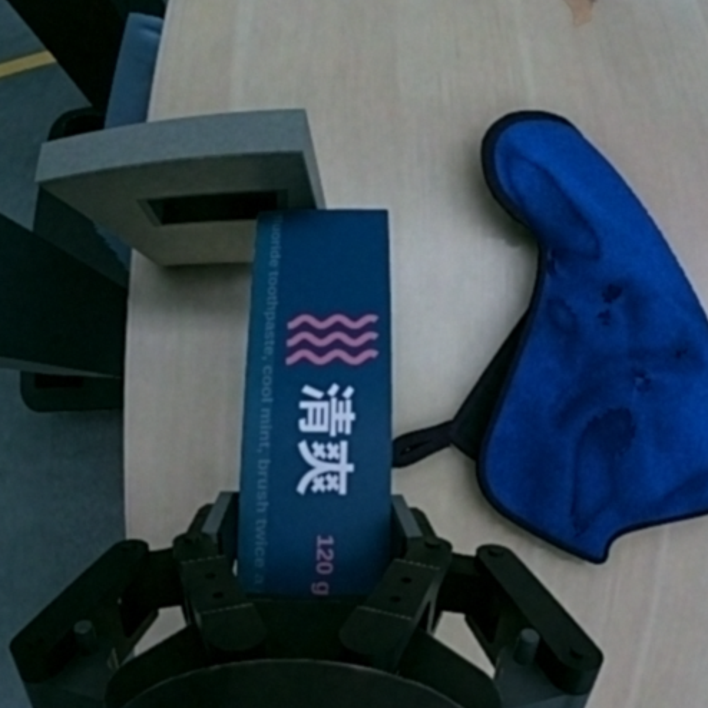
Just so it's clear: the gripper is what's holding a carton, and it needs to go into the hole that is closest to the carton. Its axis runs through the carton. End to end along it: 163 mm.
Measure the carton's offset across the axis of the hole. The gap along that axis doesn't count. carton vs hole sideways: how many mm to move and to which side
44.5 mm, left
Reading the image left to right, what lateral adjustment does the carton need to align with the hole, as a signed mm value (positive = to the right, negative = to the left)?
-44.5 mm
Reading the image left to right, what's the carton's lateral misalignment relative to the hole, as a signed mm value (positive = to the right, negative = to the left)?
+44.5 mm
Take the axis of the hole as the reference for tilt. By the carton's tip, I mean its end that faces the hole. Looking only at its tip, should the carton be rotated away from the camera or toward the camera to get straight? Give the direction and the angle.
Toward the camera, 13°
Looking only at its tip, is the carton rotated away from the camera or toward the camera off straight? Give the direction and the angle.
Away from the camera, 13°
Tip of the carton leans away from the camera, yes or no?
Yes
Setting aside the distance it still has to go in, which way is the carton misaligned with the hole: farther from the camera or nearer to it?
Farther
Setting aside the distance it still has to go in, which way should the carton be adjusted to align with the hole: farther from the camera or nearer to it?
Nearer
